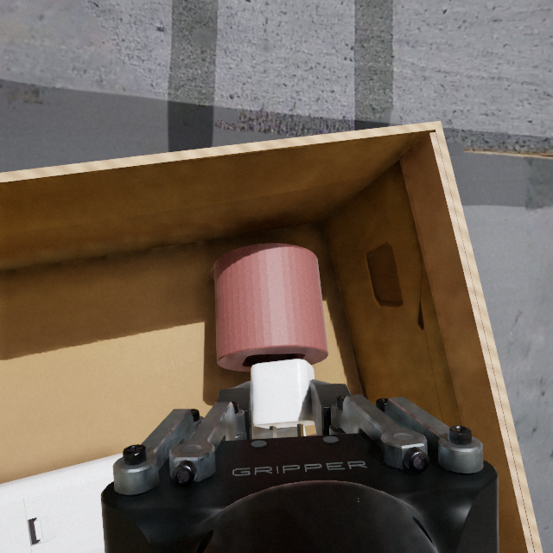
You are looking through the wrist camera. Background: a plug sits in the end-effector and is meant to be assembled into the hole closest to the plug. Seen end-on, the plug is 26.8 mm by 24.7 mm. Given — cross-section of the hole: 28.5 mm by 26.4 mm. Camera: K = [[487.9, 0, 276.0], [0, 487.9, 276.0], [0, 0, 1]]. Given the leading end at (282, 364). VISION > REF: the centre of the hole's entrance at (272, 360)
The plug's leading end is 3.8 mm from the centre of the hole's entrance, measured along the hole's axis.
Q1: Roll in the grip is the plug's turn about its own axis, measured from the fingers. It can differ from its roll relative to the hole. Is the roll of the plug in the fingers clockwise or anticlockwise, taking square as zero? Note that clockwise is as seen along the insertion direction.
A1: anticlockwise

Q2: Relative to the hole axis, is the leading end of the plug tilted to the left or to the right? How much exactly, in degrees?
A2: right, 1°

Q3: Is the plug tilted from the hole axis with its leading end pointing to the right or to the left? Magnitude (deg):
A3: right, 1°

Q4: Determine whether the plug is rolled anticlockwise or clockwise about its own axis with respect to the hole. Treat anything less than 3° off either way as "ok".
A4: anticlockwise

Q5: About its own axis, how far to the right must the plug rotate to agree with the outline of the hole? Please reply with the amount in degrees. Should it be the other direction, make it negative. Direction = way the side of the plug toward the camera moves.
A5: +27

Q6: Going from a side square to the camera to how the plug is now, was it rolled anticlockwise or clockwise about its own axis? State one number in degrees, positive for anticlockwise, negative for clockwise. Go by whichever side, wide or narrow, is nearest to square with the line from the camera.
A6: +14

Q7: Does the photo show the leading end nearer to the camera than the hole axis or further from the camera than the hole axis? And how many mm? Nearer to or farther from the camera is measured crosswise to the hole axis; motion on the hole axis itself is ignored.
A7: Can't tell exactly from this view: probably between 11.0 mm nearer and 2.0 mm nearer. I'd look again from closer, or from another side.
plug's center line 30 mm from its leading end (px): (286, 431)
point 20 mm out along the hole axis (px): (275, 402)
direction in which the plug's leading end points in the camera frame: [-0.06, -0.93, 0.37]
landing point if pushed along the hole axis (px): (281, 356)
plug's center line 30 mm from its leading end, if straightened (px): (287, 430)
